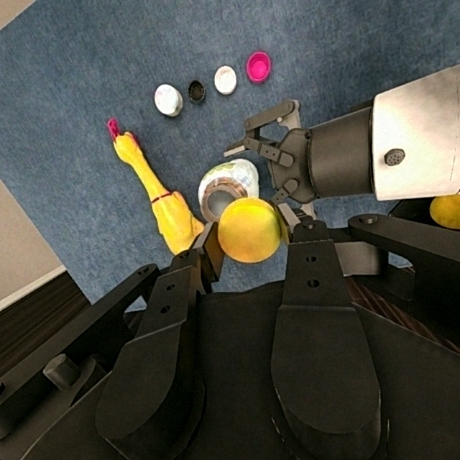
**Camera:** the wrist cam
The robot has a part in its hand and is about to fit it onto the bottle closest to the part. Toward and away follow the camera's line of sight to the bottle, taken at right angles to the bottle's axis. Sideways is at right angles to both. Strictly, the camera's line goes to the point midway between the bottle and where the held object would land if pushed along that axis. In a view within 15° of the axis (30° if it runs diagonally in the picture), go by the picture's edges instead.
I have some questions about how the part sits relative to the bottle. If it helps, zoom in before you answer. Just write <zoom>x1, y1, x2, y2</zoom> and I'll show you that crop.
<zoom>170, 120, 330, 280</zoom>
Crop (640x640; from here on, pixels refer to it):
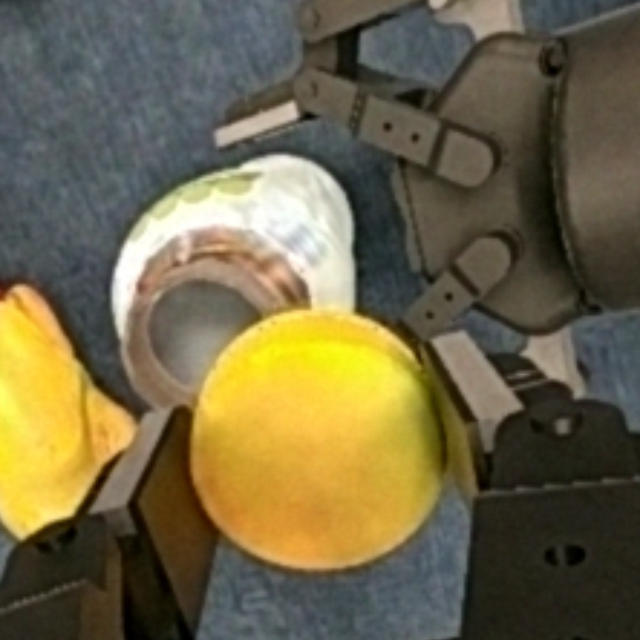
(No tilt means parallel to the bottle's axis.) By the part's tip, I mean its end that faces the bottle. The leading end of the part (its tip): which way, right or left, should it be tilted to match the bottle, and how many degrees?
Right, 4°
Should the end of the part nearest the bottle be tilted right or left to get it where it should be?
right
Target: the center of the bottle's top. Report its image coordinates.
[199, 352]
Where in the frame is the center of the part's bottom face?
[314, 421]
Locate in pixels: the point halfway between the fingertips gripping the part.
[316, 441]
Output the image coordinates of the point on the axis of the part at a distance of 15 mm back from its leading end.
[316, 459]
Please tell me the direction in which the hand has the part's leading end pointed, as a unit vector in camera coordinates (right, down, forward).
[0.07, -0.40, 0.91]
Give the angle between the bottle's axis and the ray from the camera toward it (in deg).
20°
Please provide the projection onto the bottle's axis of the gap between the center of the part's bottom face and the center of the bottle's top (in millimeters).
26.4 mm
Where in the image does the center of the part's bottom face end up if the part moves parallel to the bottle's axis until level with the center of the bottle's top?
[322, 374]
